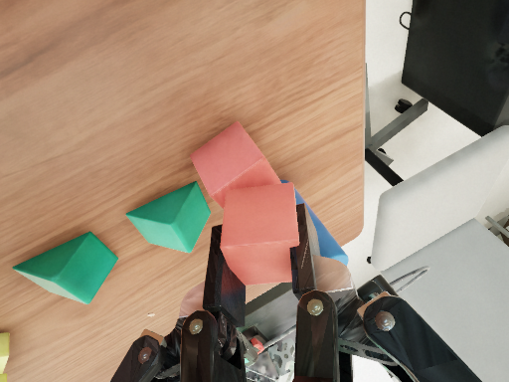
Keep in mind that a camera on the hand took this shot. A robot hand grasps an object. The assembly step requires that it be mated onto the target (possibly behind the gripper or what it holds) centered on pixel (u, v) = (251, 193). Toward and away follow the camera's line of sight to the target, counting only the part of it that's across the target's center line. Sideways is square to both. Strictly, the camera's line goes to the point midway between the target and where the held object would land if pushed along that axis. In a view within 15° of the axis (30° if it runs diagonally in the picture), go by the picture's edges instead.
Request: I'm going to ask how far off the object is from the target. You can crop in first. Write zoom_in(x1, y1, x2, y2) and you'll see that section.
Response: zoom_in(170, 110, 350, 290)
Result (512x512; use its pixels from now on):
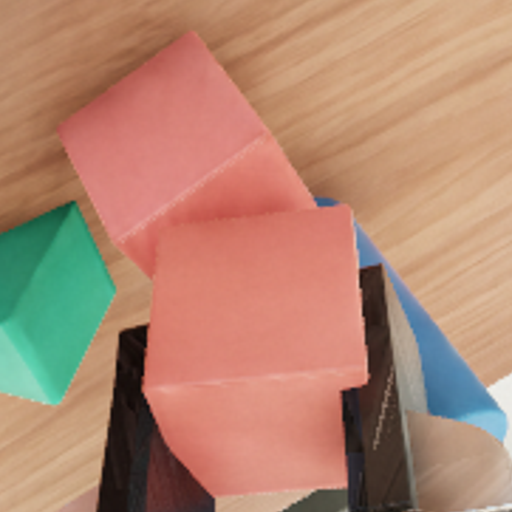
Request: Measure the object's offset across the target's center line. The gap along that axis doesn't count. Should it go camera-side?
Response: Yes.
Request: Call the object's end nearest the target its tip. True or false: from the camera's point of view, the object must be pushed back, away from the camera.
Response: False
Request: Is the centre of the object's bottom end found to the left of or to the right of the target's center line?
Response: right
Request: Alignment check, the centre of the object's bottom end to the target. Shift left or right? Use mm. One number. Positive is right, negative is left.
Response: -1.5
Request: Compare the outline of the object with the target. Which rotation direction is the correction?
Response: Counterclockwise
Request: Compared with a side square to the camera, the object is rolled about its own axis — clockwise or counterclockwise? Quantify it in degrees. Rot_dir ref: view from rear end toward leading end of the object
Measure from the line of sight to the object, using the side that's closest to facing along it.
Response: 7 degrees counterclockwise
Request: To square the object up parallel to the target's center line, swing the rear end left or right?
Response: right
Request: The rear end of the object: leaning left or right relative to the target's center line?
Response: left
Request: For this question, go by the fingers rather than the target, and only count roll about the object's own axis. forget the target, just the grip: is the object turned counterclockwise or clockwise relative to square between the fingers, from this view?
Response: clockwise
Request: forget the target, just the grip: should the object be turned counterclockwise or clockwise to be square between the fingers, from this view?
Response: counterclockwise
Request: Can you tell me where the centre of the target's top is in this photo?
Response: (230, 236)
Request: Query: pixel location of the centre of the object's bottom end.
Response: (268, 277)
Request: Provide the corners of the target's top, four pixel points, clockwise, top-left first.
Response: (111, 245), (271, 131), (333, 228), (195, 325)
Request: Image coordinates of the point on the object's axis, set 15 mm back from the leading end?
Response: (270, 356)
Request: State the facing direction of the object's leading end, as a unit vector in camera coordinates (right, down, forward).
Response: [0.00, -0.73, 0.69]
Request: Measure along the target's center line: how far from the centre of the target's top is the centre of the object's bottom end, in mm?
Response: 10.0 mm
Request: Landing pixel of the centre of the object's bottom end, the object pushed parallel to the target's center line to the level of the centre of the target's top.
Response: (240, 235)
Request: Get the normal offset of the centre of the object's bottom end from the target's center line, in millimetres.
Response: 2.0
